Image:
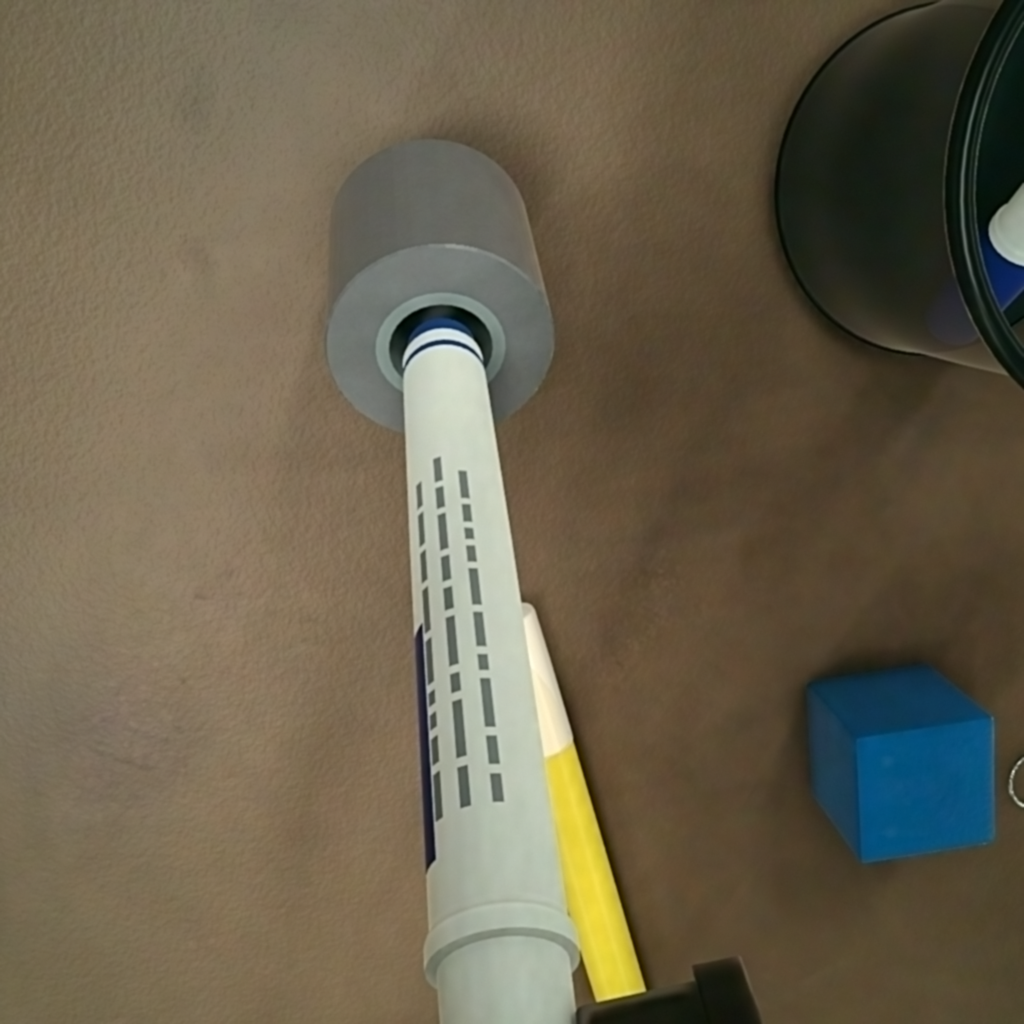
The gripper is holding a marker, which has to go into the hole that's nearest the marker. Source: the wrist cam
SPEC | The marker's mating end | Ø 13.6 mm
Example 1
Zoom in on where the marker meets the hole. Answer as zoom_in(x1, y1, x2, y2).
zoom_in(290, 200, 670, 580)
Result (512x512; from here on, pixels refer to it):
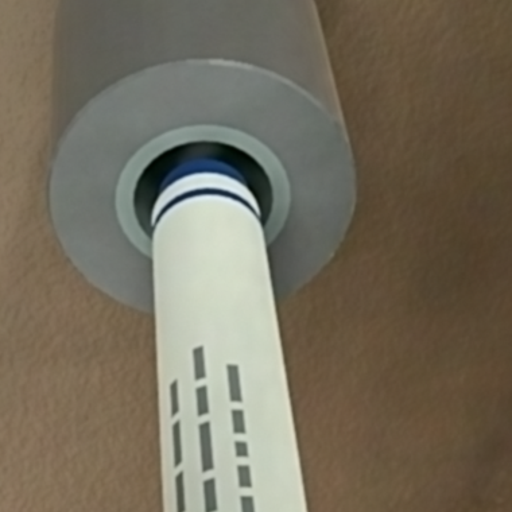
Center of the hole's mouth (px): (203, 201)
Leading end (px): (203, 196)
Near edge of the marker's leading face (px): (199, 157)
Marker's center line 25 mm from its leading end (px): (215, 317)
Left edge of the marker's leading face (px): (158, 200)
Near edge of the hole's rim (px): (197, 140)
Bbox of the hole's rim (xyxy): [133, 141, 273, 257]
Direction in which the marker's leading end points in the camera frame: [-0.10, -0.67, 0.74]
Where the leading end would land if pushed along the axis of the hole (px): (202, 184)
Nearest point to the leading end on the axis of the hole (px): (204, 212)

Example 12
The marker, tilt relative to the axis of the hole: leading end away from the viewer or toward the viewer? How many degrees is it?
Away, 1°

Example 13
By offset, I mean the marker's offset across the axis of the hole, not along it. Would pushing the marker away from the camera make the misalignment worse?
No

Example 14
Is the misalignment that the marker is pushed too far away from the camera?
No
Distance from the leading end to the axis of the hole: 2.5 mm
